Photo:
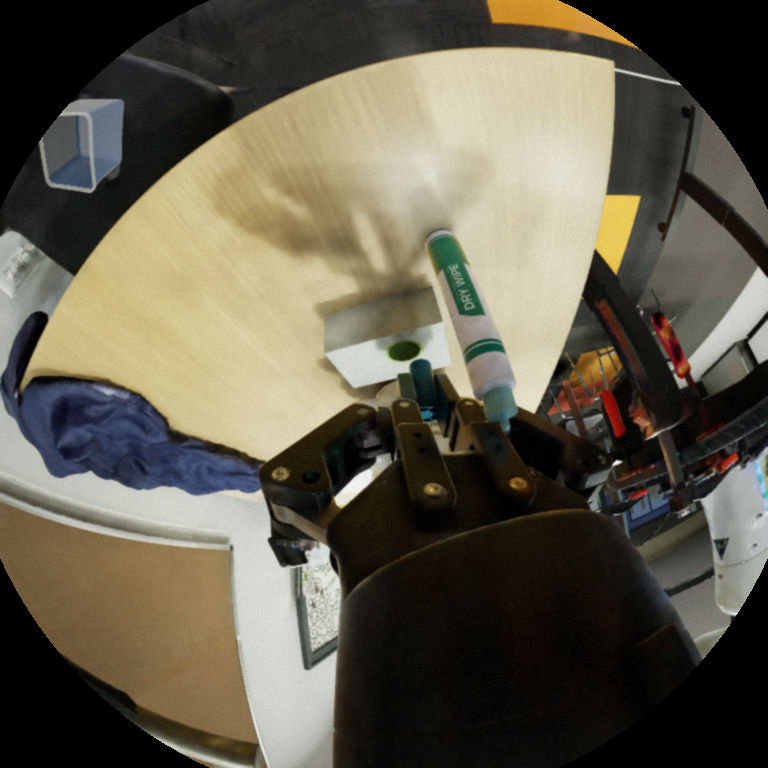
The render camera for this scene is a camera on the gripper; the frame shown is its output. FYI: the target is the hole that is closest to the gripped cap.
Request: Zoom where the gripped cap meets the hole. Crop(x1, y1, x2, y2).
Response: crop(360, 320, 480, 440)
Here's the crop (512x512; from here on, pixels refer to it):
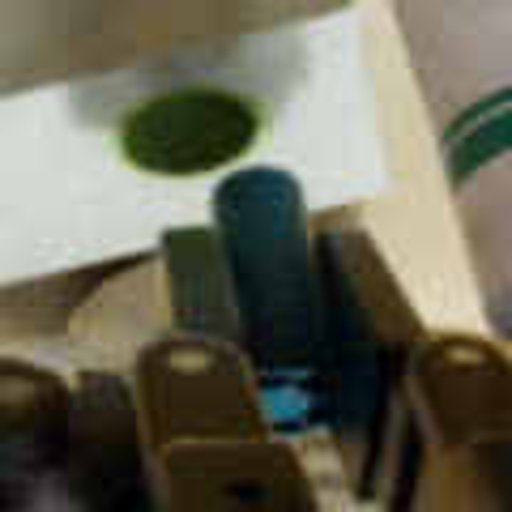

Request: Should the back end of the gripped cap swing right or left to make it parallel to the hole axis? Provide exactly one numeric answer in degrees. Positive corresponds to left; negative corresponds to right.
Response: -5

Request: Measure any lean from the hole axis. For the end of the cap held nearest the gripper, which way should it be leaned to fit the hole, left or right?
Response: right

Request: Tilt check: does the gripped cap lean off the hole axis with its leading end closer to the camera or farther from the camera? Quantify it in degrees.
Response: 7° farther

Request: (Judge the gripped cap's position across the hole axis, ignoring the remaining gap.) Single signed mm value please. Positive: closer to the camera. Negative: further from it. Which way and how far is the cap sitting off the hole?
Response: -2.0

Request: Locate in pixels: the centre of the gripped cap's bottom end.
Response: [257, 195]

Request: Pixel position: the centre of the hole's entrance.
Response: [189, 135]

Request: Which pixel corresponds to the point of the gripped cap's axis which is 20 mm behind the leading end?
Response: [266, 309]

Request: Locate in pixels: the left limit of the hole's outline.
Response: [120, 147]

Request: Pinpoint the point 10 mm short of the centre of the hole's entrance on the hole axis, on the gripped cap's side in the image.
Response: [198, 191]

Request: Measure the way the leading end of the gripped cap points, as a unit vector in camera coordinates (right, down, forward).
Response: [0.01, -0.81, 0.58]

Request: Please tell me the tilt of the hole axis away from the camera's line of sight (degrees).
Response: 55

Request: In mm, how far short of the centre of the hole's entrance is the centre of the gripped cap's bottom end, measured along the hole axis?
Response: 11.1 mm

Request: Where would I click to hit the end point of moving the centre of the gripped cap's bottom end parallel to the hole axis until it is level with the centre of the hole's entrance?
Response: [245, 133]
